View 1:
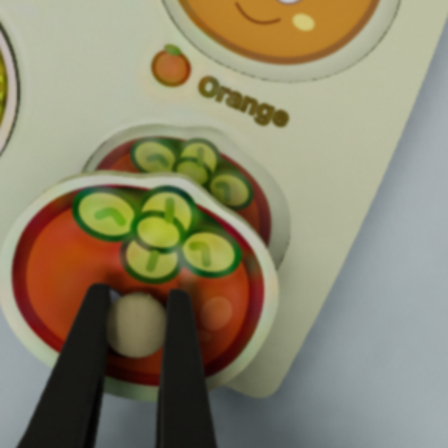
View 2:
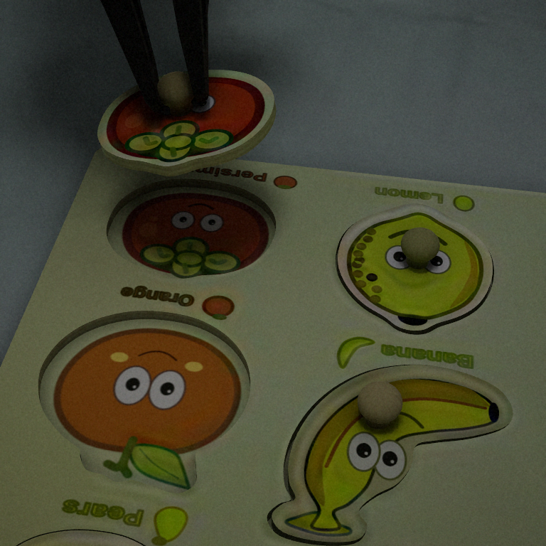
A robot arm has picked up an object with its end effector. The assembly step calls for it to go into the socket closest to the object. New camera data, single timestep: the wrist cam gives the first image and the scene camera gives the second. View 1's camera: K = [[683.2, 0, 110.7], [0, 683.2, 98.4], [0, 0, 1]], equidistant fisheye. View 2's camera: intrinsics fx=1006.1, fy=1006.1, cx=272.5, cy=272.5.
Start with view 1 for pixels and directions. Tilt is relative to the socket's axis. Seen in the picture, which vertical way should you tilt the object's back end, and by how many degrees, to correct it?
Up, 2°
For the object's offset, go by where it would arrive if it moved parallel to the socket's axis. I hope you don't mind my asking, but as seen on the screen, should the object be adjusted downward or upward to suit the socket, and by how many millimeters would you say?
Upward, 2 mm
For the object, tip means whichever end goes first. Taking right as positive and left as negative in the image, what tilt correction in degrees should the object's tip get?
10°
